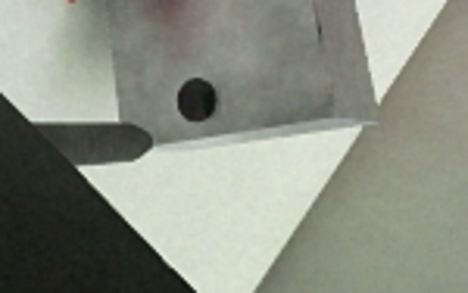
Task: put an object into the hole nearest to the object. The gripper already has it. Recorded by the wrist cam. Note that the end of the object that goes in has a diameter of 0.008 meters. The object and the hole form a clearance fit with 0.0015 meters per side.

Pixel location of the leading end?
[144, 142]
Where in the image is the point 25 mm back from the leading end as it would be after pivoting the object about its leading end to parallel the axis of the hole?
[66, 141]
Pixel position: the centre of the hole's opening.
[196, 100]
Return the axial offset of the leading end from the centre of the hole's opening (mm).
25.8 mm
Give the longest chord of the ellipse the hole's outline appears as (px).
44 px
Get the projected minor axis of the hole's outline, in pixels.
39 px
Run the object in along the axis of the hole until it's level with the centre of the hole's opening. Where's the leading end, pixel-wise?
[204, 142]
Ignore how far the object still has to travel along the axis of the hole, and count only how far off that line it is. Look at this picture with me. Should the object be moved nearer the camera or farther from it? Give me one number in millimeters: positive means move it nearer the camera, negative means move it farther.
-2.7 mm
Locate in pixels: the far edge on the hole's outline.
[177, 99]
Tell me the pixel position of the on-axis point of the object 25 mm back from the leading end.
[65, 145]
